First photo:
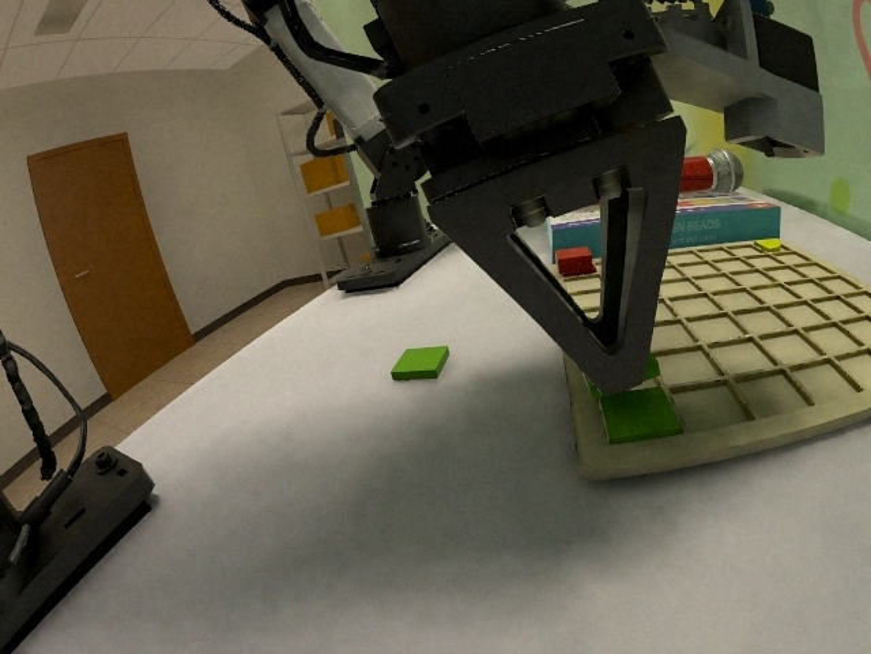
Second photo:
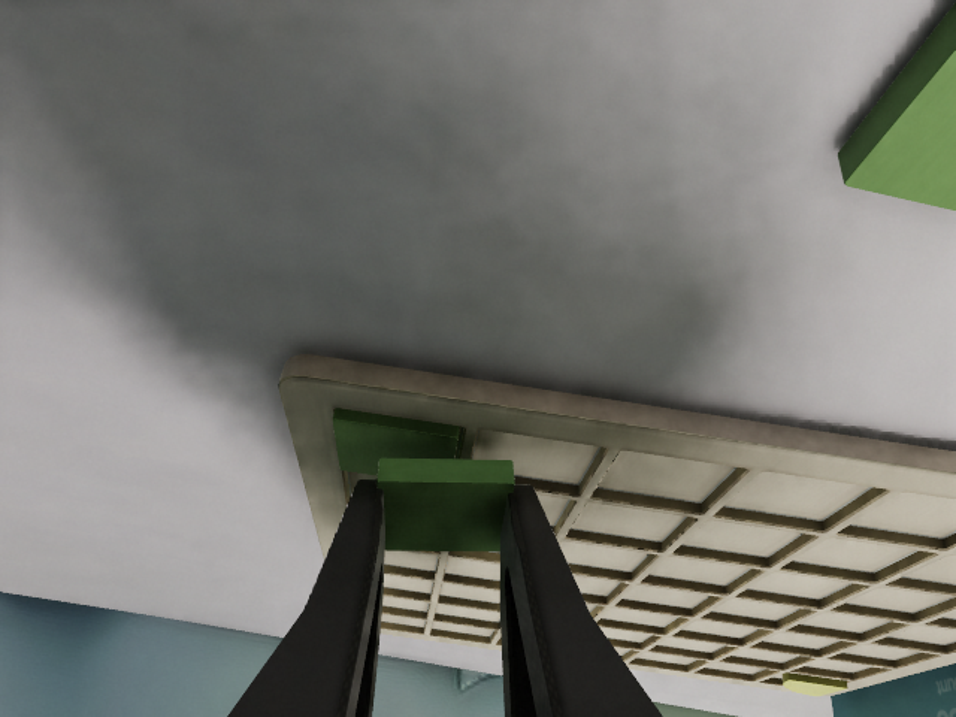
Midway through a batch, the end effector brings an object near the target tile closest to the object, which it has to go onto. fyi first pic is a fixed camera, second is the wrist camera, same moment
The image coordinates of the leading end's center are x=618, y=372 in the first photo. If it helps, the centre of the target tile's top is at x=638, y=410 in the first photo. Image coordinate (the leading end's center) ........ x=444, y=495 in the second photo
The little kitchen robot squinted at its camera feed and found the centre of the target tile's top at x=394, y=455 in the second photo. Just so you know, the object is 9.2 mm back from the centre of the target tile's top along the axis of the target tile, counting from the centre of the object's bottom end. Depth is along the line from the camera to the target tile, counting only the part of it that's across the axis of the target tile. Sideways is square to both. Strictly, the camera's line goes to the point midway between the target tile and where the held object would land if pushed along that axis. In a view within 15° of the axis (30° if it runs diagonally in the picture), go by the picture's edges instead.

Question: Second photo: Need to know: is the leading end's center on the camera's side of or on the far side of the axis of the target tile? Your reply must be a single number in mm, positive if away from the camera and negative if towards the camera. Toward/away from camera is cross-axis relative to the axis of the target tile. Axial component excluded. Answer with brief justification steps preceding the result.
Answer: The second photo: leading end at x=444, y=495, target tile at x=394, y=455
The first photo: leading end at x=618, y=372, target tile at x=638, y=410
Let g be the gap along the axis, d the offset away from the second photo's camera, and s the offset to the right in the second photo
s ≈ 11.5 mm
In the second photo it looks 6.0 mm out along the axis: 0.91 g + 0.41 d - 0.02 s = 6.0
In the first photo it looks -7.7 mm across the axis (right is positive): 0.98 d - 0.22 s = -7.7
Solving: g = 9.2 mm, d = -5.3 mm
Answer: -5.3

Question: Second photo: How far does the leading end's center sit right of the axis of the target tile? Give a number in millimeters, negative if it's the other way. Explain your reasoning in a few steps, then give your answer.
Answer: Leading end at x=444, y=495, target tile at x=394, y=455
Gap along the axis ≈ 9.2 mm
Pushed straight on, it lands at x=451, y=454
Its miss has a component of 55.1 px right
Scale that way ≈ 4.81 px/mm
Offset = 55.1 / 4.81 = 11.5 mm
Answer: 11.5

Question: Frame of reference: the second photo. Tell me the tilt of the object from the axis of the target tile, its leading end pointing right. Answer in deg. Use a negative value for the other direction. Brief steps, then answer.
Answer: Leading end at x=444, y=495
10 mm back along its center line: x=444, y=540
If it were straight, that would be at x=437, y=544
The difference has a component of 5.6 px right
At about 5.25 px/mm, that's 5.6 / 5.25 = 1.1 mm
Its rear end leans asin(1.1 / 10) = 6° that way, so its leading end points left
Answer: -6

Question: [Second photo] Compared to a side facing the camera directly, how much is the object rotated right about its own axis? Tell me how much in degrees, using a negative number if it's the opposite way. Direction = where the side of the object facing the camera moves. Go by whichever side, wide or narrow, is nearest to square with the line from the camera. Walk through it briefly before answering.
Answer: Across its leading end, its midline runs from x=381, y=494 to x=507, y=496
Square to the camera, that would run from x=381, y=495 to x=507, y=496
So it's rolled about 1° right
Answer: 1

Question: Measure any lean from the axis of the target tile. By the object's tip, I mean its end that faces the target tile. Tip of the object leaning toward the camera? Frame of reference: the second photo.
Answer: No

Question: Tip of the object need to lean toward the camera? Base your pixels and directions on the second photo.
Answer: Yes
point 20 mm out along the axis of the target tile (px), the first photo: x=639, y=360
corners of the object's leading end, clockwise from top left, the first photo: x=581, y=369, x=640, y=348, x=661, y=375, x=592, y=400
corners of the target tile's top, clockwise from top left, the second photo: x=331, y=418, x=458, y=438, x=450, y=487, x=339, y=470
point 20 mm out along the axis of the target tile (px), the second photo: x=376, y=548
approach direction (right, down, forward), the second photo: [0.12, -0.83, 0.54]
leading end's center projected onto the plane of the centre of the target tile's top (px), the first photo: x=618, y=393
